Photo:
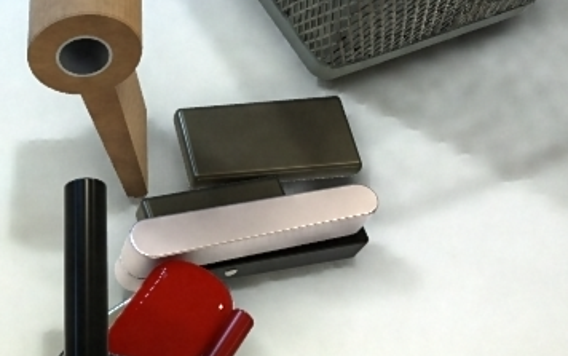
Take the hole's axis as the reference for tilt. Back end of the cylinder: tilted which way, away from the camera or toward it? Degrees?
Away from the camera, 12°
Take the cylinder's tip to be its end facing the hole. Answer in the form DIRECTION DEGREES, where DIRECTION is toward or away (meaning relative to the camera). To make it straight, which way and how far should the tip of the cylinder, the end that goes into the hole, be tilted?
away 12
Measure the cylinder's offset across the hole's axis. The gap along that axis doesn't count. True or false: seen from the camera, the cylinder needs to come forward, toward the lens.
True
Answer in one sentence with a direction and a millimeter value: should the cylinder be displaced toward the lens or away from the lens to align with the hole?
It should be displaced 6 mm toward the lens.
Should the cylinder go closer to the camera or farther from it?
Closer
